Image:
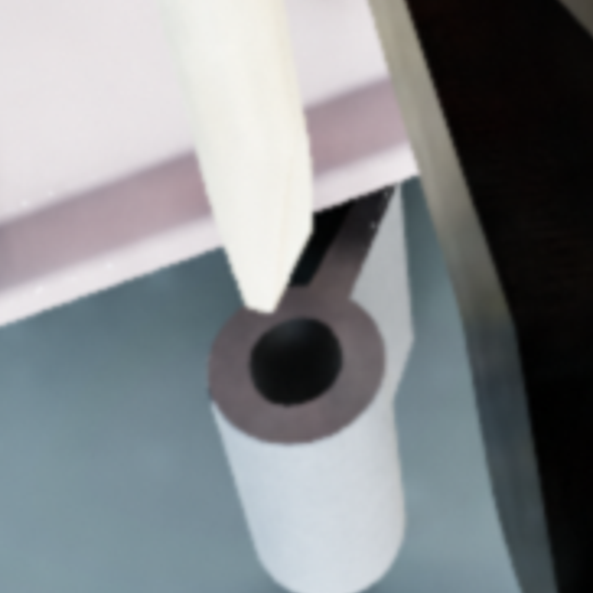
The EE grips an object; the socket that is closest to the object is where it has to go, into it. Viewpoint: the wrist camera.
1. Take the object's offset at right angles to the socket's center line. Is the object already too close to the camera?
Yes
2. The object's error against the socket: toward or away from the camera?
Toward
